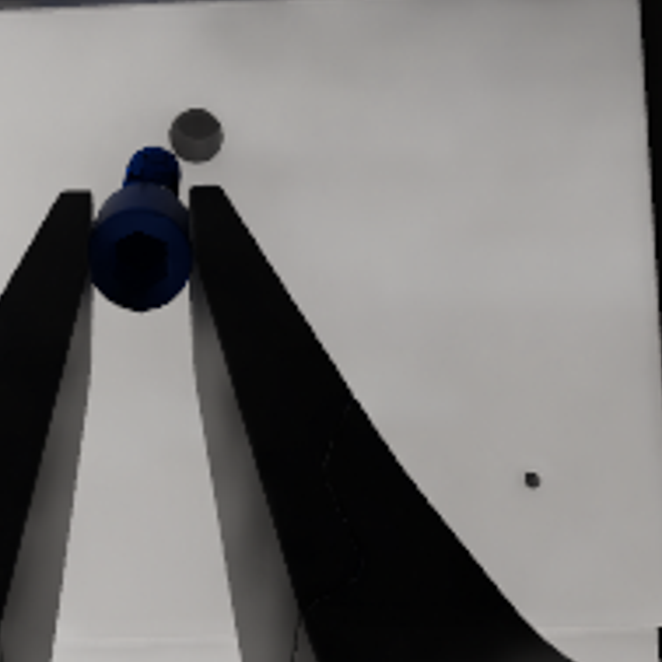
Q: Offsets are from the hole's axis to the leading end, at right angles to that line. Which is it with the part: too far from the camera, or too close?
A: Too far from the camera, 2 mm.

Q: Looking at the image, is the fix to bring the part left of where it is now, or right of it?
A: The fix is to bring it right.

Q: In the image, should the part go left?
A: No

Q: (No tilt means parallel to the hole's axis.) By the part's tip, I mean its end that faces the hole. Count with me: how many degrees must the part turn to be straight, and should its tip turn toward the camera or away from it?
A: 3.5 degrees, away from the camera.

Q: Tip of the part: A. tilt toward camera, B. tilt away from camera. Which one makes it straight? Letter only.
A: B
